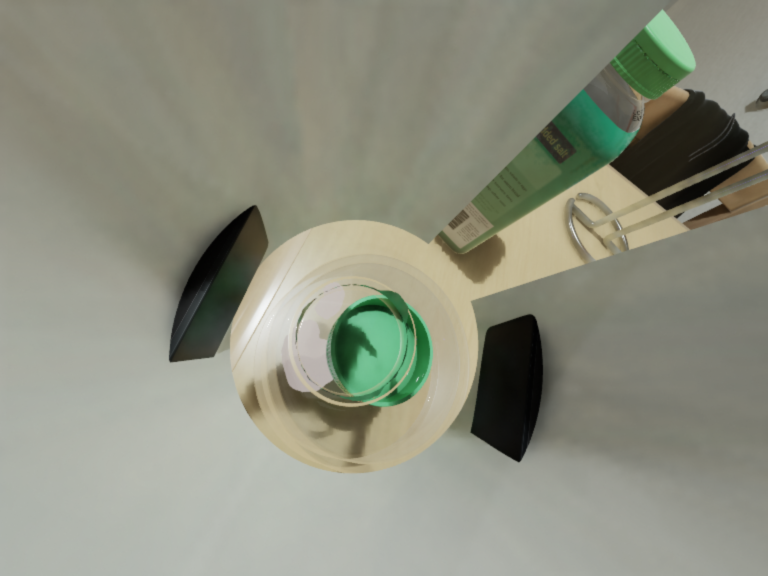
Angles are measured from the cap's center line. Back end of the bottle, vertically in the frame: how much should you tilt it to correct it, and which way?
2.0°, up

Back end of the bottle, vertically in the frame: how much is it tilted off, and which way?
2.0°, down

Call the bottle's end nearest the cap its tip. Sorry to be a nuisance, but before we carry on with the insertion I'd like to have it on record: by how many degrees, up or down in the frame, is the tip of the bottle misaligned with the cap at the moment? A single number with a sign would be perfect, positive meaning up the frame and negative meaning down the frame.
+2.0°

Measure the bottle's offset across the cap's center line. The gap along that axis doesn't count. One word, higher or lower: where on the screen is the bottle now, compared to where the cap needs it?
higher

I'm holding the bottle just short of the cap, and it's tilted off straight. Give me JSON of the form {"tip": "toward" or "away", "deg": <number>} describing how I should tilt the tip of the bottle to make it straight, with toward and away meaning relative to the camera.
{"tip": "toward", "deg": 12.8}

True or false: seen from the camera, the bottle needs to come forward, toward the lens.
False

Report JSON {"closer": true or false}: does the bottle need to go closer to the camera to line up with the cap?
{"closer": false}

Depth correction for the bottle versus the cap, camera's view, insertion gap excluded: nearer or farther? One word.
farther
